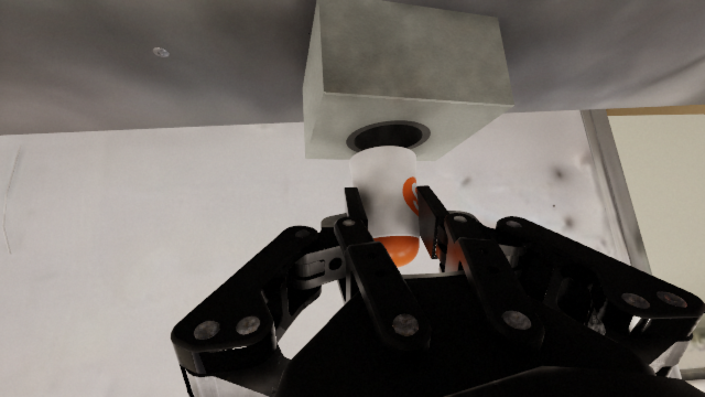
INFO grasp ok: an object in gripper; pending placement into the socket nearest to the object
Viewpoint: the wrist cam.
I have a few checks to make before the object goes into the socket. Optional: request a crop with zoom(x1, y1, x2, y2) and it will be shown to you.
zoom(270, 90, 450, 270)
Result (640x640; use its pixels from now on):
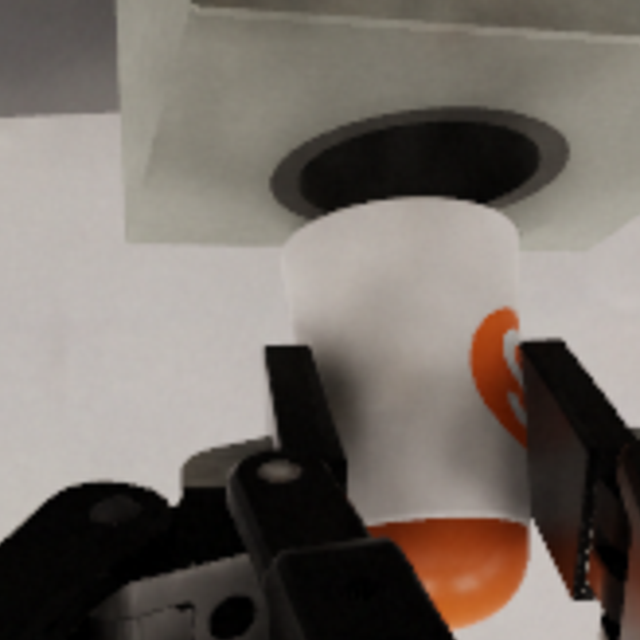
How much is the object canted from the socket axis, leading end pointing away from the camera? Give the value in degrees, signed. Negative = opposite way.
5.2
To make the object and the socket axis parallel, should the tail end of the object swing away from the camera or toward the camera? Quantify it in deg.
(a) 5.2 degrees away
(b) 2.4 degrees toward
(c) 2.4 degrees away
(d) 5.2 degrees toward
a
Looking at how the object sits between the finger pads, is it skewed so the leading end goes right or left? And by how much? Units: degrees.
0.1 degrees right
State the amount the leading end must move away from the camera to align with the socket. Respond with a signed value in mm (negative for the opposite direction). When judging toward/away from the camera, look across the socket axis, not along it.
-1.6
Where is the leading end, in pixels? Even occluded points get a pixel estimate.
[398, 252]
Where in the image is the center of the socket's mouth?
[417, 175]
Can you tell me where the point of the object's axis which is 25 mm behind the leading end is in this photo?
[412, 408]
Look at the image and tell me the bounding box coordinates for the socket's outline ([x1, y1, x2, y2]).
[297, 121, 541, 220]
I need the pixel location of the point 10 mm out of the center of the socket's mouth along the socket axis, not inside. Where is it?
[424, 237]
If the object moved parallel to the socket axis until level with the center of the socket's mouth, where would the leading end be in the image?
[391, 182]
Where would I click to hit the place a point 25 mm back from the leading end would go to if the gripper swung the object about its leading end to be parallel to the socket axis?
[413, 411]
